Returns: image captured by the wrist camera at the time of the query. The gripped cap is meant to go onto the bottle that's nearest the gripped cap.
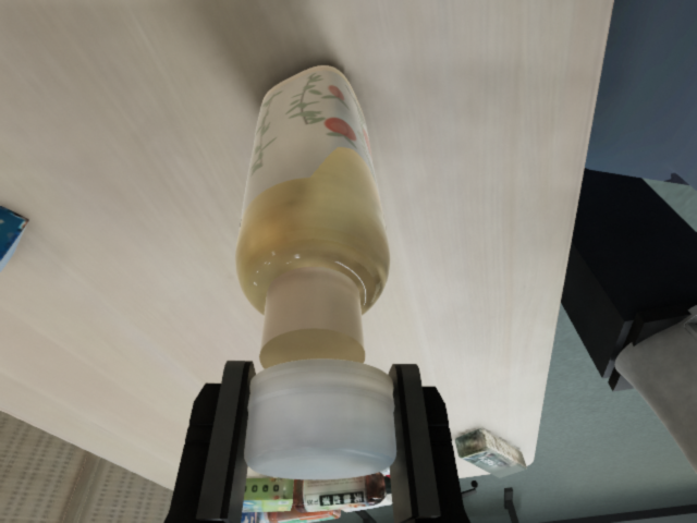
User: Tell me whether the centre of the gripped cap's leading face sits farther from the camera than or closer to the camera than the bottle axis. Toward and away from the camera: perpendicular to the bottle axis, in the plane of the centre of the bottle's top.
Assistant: closer
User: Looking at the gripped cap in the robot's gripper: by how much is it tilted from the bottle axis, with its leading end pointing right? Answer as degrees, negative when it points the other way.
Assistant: 1
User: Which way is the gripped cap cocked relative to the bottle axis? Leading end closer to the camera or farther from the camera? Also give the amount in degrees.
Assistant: closer, 8°
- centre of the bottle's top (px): [312, 359]
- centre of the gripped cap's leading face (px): [322, 387]
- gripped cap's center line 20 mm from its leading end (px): [321, 463]
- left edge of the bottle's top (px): [258, 360]
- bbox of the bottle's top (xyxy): [259, 328, 365, 384]
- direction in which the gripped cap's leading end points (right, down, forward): [-0.03, -0.80, 0.60]
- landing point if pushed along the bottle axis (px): [321, 342]
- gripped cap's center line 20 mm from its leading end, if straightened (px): [322, 460]
